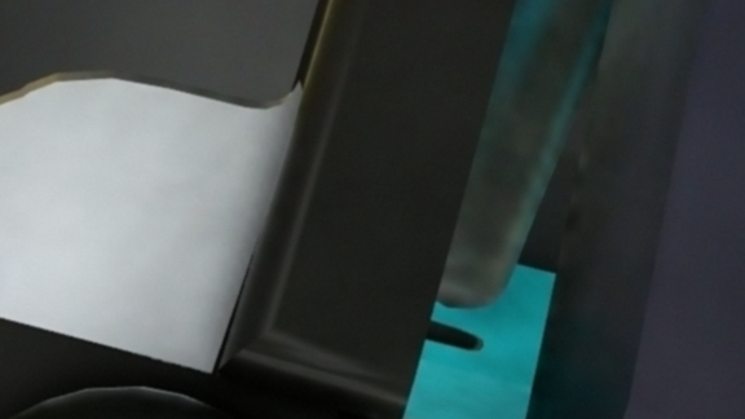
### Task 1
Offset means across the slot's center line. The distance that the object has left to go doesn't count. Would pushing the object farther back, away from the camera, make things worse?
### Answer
No
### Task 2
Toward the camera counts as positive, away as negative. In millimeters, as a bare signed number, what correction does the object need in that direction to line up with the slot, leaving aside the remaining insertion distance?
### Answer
-2
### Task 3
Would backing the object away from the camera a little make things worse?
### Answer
No
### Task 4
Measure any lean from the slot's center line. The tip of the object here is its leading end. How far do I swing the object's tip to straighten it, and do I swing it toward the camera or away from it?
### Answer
5°, toward the camera
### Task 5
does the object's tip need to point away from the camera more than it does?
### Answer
no
